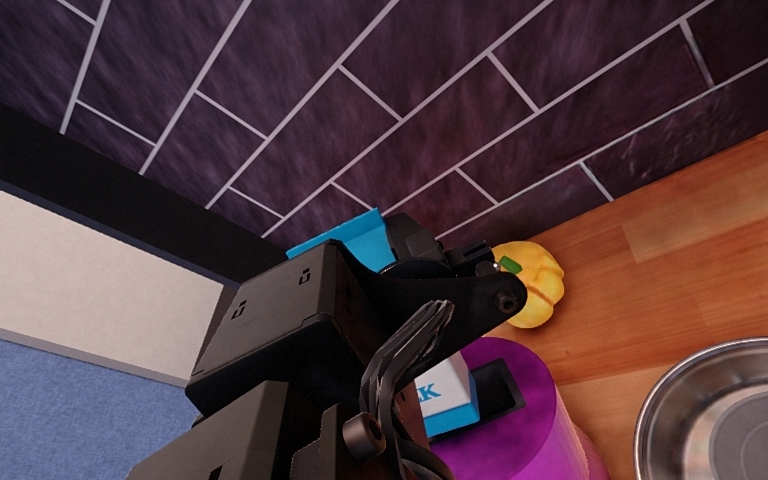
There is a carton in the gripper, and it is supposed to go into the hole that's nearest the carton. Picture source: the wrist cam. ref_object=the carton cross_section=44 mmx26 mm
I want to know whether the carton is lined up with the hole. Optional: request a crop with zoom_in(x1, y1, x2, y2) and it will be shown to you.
zoom_in(190, 60, 610, 480)
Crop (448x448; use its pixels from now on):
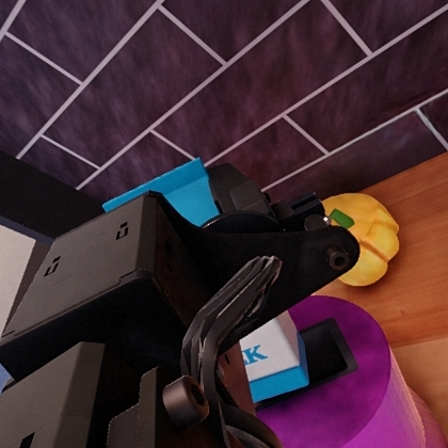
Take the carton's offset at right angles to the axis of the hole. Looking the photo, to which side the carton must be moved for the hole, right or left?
Right
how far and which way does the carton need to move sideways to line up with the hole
14 mm right
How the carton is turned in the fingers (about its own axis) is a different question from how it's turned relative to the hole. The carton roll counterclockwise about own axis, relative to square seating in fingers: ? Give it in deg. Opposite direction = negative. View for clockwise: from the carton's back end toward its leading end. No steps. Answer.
-9
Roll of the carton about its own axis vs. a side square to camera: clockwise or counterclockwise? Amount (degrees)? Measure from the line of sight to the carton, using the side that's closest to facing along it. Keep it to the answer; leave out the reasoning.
clockwise, 21 degrees
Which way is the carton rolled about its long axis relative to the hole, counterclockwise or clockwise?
clockwise
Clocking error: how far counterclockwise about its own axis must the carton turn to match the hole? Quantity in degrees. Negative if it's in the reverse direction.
7
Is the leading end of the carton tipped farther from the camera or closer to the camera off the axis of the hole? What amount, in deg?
closer, 10 degrees
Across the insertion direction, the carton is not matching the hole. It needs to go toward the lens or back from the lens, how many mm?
Back from the lens, 3 mm.
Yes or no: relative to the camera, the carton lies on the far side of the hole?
No
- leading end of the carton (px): [258, 380]
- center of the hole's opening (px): [288, 364]
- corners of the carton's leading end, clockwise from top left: [215, 374], [305, 343], [311, 386], [207, 419]
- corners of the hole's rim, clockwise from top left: [237, 361], [326, 323], [348, 368], [246, 411]
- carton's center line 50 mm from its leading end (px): [203, 279]
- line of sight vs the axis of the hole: 45 degrees
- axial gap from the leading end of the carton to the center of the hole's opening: 5 mm
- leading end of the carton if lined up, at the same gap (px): [284, 356]
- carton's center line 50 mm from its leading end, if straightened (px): [203, 292]
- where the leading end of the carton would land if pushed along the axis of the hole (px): [263, 388]
